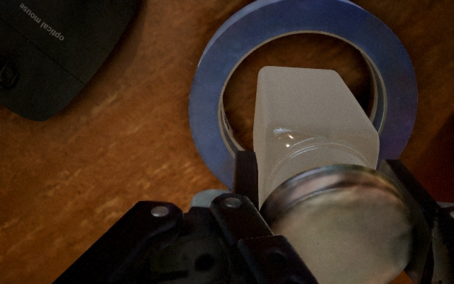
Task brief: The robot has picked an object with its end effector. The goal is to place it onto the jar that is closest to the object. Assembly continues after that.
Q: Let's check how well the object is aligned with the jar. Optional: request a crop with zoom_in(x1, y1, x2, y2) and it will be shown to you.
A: zoom_in(180, 54, 410, 284)
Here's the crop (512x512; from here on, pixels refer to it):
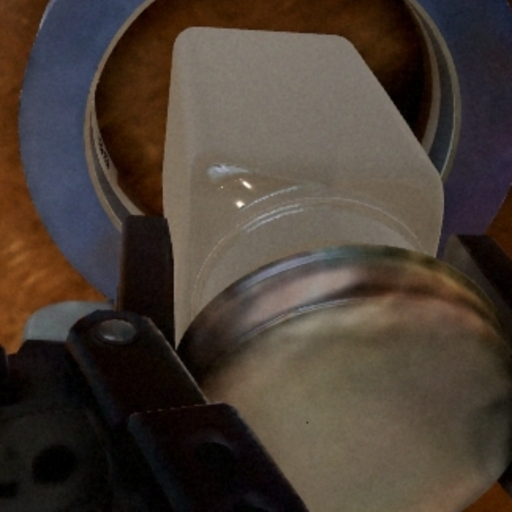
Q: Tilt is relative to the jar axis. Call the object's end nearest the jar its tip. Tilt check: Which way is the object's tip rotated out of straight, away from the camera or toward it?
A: The tip is rotated 8.6° toward the camera.
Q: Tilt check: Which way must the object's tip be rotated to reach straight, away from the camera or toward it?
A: The tip must be rotated 8.6° away from the camera.
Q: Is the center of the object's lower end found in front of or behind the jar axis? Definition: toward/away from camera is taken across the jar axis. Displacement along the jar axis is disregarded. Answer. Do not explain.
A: In front
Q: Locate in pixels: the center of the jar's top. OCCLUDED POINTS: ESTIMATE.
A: (325, 349)
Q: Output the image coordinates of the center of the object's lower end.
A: (336, 379)
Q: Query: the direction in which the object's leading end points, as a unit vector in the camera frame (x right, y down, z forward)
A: [0.00, -0.54, 0.84]
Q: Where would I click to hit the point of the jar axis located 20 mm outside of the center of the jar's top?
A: (349, 431)
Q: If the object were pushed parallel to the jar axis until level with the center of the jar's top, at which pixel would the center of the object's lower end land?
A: (318, 321)
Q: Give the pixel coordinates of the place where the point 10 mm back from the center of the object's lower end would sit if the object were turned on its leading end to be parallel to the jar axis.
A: (349, 424)
